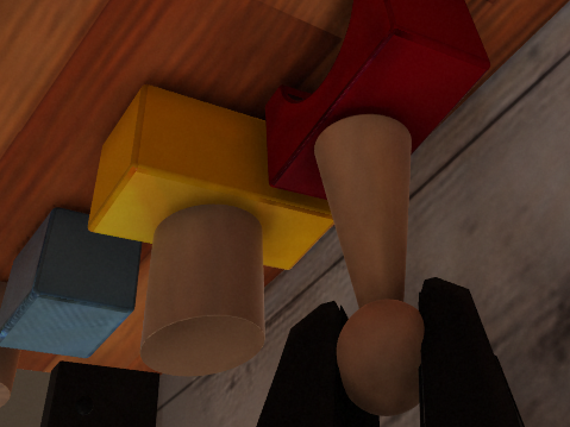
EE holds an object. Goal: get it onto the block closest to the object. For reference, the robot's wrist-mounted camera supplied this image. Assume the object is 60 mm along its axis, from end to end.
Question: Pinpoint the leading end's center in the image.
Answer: (363, 144)
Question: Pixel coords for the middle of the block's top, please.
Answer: (376, 130)
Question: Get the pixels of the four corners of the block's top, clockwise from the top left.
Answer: (393, 29), (494, 67), (363, 210), (266, 188)
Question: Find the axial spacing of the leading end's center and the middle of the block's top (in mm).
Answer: 2 mm
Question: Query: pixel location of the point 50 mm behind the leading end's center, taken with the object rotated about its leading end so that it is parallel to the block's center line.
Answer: (401, 348)
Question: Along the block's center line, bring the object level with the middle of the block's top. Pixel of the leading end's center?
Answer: (361, 137)
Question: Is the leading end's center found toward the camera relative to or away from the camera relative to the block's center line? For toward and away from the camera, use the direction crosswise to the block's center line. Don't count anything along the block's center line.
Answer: Away
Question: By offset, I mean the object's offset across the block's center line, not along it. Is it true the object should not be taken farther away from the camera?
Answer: Yes
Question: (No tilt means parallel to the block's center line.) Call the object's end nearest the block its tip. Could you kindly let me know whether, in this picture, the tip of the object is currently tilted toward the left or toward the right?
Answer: The tip is tilted toward the right.
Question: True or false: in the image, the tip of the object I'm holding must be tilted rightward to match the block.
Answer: False
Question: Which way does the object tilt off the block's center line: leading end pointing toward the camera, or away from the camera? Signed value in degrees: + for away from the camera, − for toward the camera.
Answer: -1
